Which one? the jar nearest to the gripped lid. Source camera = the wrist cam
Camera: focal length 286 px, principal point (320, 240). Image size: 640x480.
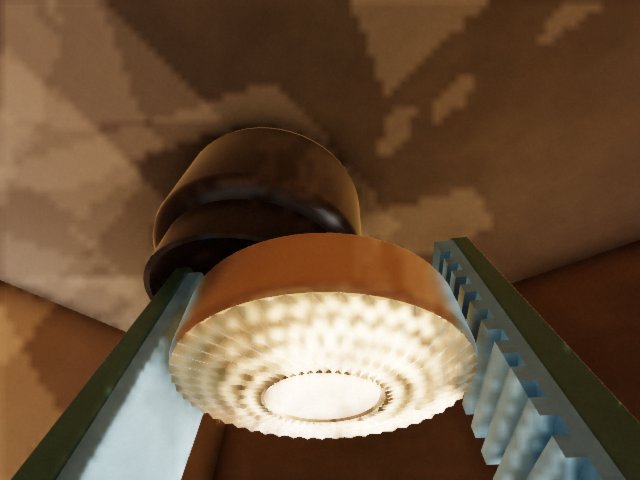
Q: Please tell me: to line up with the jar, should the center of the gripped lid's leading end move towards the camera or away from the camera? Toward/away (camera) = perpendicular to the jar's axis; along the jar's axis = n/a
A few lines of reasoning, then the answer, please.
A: Leading end at (322, 332), jar at (249, 306)
Gap along the axis ≈ 5.9 mm
Pushed straight on, it lands at (323, 308)
Its miss has a component of 7.9 px towards the camera
Scale that way ≈ 2.37 px/mm
Offset = 7.9 / 2.37 = 3.3 mm
Final answer: away
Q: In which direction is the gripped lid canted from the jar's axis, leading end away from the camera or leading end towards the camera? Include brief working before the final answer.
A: Leading end at (322, 332)
10 mm back along its center line: (323, 379)
If it were straight, that would be at (320, 380)
The difference has a component of 1.9 px towards the camera
At about 2.14 px/mm, that's 1.9 / 2.14 = 0.9 mm
Its rear end leans asin(0.9 / 10) = 5° that way, so its leading end points away from the camera
Final answer: away
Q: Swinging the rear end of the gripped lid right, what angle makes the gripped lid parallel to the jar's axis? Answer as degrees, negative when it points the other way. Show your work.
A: Leading end at (322, 332)
10 mm back along its center line: (323, 379)
If it were straight, that would be at (320, 380)
The difference has a component of 2.0 px right
At about 5.24 px/mm, that's 2.0 / 5.24 = 0.4 mm
Its rear end leans asin(0.4 / 10) = 2° that way, so its leading end points left
Final answer: -2
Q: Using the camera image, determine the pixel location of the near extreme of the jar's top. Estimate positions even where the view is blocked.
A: (248, 234)
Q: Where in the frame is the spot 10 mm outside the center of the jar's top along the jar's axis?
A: (238, 347)
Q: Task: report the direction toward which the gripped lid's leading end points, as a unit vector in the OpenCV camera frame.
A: [0.00, -0.63, 0.77]
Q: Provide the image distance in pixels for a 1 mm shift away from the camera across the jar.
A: 2.3
